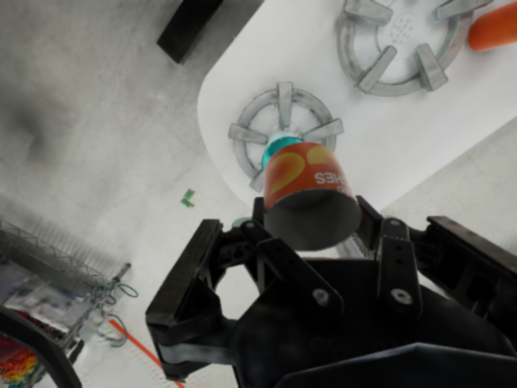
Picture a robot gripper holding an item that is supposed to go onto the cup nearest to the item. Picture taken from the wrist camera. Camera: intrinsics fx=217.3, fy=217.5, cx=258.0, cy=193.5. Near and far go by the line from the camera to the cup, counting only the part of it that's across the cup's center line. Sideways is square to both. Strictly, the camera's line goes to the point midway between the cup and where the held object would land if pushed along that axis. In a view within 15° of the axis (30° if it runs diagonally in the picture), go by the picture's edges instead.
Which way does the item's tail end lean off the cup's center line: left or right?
Left
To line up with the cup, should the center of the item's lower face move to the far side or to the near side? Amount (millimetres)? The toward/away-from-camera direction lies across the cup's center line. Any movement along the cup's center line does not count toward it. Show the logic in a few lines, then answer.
Leading end at (301, 175), cup at (288, 164)
Gap along the axis ≈ 12.7 mm
Pushed straight on, it lands at (299, 170)
Its miss has a component of 10.1 px to the far side
Scale that way ≈ 1.05 px/mm
Offset = 10.1 / 1.05 = 9.6 mm
So: 9.6 mm to the near side
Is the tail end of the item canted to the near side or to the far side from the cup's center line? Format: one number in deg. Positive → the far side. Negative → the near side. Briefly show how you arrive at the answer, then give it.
If it were straight, the item would be seen about 21° from end-on
It's seen about 38° from end-on
Its tail end leans 38 - 21 = 17° to the far side, so its leading end points to the near side
So: 17
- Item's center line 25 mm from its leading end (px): (305, 194)
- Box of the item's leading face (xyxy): [263, 141, 339, 202]
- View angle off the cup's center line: 17°
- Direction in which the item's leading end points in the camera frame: [0.02, -0.67, 0.74]
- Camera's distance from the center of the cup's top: 20.0 cm
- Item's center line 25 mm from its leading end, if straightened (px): (305, 186)
